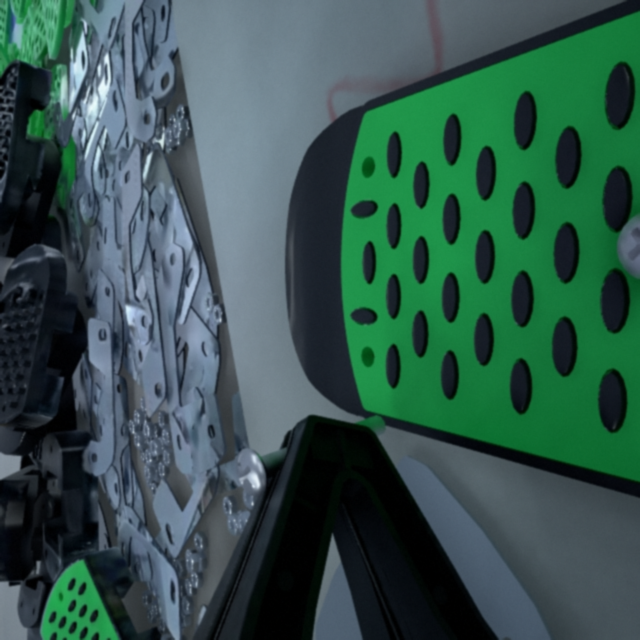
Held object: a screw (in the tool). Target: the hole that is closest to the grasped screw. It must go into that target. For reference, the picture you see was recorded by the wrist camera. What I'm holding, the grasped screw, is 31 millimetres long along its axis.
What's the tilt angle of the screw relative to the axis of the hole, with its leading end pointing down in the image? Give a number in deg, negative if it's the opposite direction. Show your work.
Leading end at (378, 425)
30 mm back along its center line: (249, 473)
If it were straight, that would be at (236, 447)
The difference has a component of 25.8 px down in the image
At about 6.26 px/mm, that's 25.8 / 6.26 = 4.1 mm
Its tail end leans asin(4.1 / 30) = 8° that way, so its leading end points up in the image
=> -8
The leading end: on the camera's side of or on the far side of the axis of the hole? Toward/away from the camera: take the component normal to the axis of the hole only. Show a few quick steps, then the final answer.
Leading end at (378, 425), hole at (367, 356)
Gap along the axis ≈ 4.5 mm
Pushed straight in, it lands at (396, 422)
Its miss has a component of 19.7 px towards the camera
Scale that way ≈ 3.16 px/mm
Offset = 19.7 / 3.16 = 6.2 mm
=> Camera's side
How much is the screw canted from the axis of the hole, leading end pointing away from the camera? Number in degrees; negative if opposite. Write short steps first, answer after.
If it were straight, the screw would be seen about 52° from end-on
It's seen about 48° from end-on
Its tail end leans 52 - 48 = 4° towards the camera, so its leading end points away from the camera
=> 4
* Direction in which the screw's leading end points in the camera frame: [0.75, -0.15, 0.64]
